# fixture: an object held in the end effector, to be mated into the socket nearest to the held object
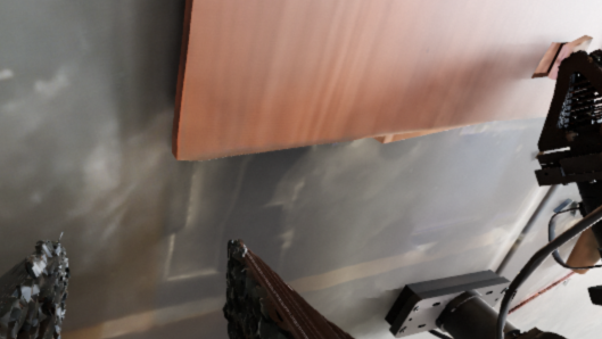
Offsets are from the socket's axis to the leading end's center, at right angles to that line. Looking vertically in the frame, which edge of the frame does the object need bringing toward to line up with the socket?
The bottom edge
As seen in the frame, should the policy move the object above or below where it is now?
Below
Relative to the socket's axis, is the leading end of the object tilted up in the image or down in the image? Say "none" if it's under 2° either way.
Up
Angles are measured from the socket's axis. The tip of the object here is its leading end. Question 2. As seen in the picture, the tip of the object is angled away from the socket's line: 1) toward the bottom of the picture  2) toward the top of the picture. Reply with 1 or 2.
2
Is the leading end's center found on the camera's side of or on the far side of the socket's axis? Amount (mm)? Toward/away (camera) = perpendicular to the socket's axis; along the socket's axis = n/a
0.9 mm to the camera's side
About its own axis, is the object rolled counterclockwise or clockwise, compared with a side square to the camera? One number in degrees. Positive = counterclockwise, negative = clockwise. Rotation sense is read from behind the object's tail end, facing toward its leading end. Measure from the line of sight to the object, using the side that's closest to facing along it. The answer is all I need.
33
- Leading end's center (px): [565, 56]
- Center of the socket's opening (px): [553, 59]
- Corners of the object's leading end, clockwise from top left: [562, 43], [585, 34], [568, 69], [546, 78]
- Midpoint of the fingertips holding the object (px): [580, 53]
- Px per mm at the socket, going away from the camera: 0.6
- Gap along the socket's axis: 6.8 mm
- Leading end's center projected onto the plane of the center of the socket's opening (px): [556, 54]
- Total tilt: 7°
